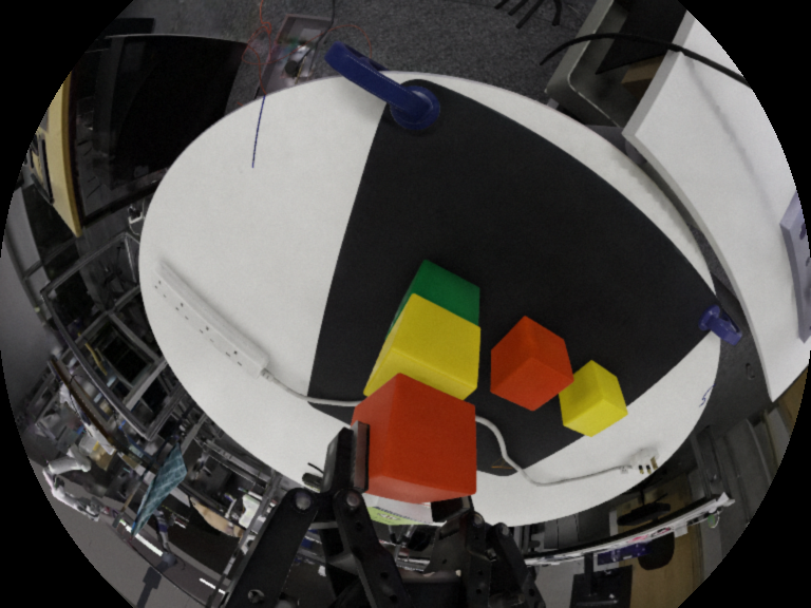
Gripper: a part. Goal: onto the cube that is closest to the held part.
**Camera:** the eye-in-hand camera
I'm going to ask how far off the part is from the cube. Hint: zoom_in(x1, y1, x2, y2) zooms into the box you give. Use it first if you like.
zoom_in(250, 270, 520, 540)
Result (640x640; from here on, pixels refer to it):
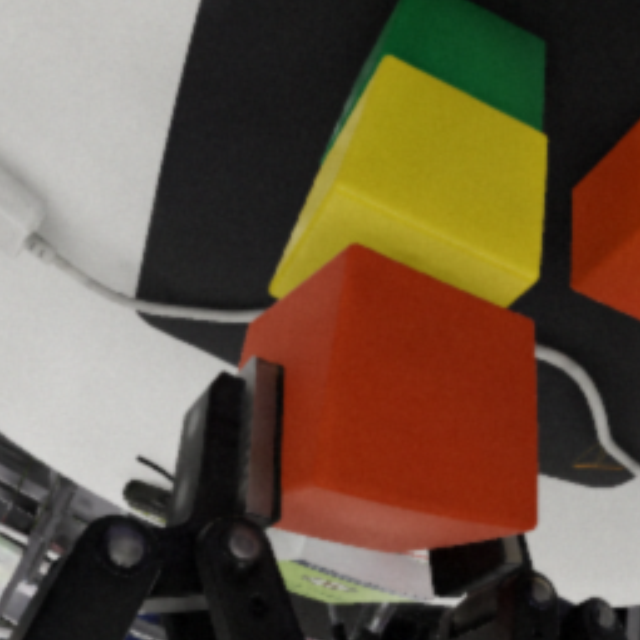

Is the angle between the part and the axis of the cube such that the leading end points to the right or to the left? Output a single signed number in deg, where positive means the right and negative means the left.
-8

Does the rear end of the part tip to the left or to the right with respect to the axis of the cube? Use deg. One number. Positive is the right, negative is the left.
8

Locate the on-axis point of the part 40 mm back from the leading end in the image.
(367, 485)

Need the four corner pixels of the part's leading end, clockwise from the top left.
(247, 320), (353, 236), (537, 317), (409, 382)

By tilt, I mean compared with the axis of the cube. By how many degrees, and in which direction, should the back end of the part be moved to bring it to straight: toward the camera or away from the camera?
4°, toward the camera

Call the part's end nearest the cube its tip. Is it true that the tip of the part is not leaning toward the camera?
No

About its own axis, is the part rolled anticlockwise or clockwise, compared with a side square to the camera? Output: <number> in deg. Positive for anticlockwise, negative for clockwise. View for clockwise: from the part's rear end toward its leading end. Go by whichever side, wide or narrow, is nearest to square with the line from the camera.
-32

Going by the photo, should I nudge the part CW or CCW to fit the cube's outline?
Nudge it 11° CCW.

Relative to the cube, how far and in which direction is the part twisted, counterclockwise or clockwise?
It's twisted 11° clockwise.

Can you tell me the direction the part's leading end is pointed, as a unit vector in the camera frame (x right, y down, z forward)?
[0.11, -0.65, 0.75]

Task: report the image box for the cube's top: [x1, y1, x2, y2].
[265, 184, 542, 369]

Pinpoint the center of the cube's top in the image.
(391, 291)

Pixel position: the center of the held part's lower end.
(386, 323)

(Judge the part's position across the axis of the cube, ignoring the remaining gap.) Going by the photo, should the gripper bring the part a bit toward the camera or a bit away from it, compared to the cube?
A bit toward the camera, 6.7 mm.

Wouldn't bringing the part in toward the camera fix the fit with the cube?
Yes

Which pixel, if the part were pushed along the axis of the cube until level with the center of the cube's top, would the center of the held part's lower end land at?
(390, 307)
